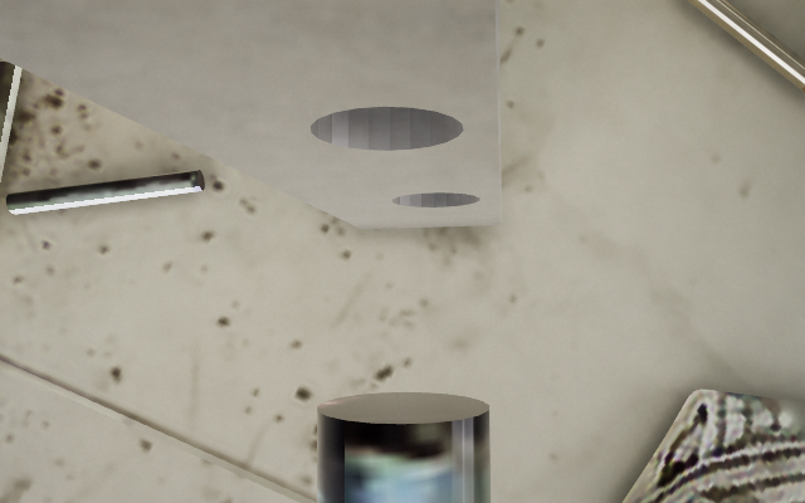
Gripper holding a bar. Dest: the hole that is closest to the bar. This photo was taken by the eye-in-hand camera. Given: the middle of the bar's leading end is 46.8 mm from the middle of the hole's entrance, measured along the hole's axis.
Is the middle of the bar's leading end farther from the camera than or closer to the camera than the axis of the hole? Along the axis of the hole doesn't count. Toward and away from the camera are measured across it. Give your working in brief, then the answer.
Leading end at (403, 405), hole at (387, 131)
Gap along the axis ≈ 46.8 mm
Pushed straight in, it lands at (400, 111)
Its miss has a component of 19.6 px closer to the camera
Scale that way ≈ 1.74 px/mm
Offset = 19.6 / 1.74 = 11.3 mm
=> closer
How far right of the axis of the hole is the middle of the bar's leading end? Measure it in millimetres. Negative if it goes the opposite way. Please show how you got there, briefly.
Leading end at (403, 405), hole at (387, 131)
Gap along the axis ≈ 46.8 mm
Pushed straight in, it lands at (400, 111)
Its miss has a component of 13.5 px right
Scale that way ≈ 5.83 px/mm
Offset = 13.5 / 5.83 = 2.3 mm
=> 2.3
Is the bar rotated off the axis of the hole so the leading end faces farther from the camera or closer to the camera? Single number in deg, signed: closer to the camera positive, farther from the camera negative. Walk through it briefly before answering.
If it were straight, the bar would be seen about 100° from end-on
It's seen about 100° from end-on
Its tail end leans 100 - 100 = 0°
=> 0
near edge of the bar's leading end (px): (404, 424)
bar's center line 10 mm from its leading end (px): (403, 471)
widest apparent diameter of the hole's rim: 153 px
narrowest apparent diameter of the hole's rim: 43 px
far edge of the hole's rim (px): (388, 150)
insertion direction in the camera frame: [-0.01, -1.00, 0.08]
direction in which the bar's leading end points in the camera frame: [-0.01, -1.00, 0.08]
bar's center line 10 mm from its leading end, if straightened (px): (403, 471)
